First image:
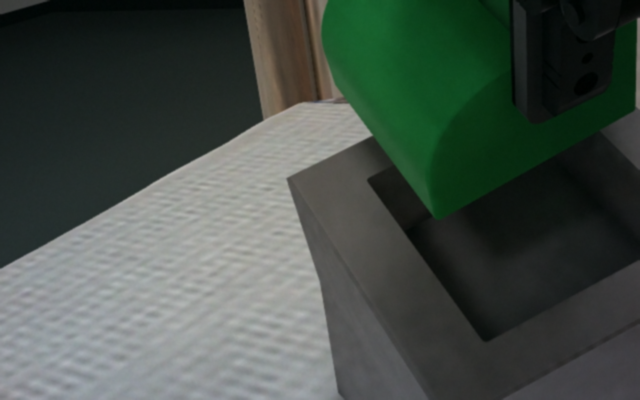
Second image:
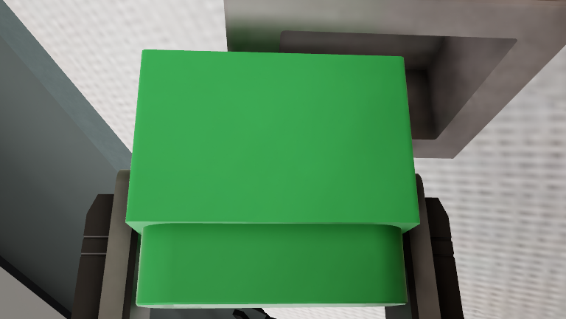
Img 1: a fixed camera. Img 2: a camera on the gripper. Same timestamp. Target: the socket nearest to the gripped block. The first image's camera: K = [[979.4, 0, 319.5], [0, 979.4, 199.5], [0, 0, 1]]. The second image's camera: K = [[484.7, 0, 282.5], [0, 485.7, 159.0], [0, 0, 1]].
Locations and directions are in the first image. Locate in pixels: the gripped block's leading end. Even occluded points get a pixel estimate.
[476, 94]
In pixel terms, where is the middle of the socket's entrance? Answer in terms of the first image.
[522, 202]
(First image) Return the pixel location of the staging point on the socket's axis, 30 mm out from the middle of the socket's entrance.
[519, 126]
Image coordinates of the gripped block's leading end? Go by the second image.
[269, 108]
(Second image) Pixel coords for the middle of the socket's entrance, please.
[373, 95]
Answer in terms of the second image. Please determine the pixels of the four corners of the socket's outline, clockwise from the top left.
[280, 30], [519, 38], [435, 139], [271, 135]
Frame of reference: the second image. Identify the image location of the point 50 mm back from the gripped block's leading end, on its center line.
[269, 283]
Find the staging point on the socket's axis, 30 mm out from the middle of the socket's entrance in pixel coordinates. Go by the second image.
[381, 184]
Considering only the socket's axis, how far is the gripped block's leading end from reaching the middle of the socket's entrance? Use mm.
9.2 mm
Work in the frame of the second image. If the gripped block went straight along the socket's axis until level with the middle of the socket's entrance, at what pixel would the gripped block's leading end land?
[270, 81]
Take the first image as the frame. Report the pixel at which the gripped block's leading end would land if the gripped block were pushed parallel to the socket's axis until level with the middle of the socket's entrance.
[478, 117]
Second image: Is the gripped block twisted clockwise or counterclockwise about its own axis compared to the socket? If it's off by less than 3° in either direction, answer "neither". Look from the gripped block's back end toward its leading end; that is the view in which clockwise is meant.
neither
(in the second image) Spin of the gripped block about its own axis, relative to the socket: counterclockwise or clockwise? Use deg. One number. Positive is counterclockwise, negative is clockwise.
-0.4
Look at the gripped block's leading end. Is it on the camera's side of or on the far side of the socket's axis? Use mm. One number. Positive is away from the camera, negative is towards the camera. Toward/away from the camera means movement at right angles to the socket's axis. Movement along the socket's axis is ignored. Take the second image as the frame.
-12.0
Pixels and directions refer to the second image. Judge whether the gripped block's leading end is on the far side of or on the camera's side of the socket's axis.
camera's side
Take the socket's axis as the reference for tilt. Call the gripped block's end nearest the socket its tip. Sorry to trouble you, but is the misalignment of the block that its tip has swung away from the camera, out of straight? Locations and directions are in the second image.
No
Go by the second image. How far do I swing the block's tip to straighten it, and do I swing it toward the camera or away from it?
4.2°, away from the camera
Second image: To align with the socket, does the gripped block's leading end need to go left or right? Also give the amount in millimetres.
right, 31.8 mm
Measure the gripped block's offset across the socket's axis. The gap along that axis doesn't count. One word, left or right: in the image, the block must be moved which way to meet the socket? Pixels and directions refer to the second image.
right
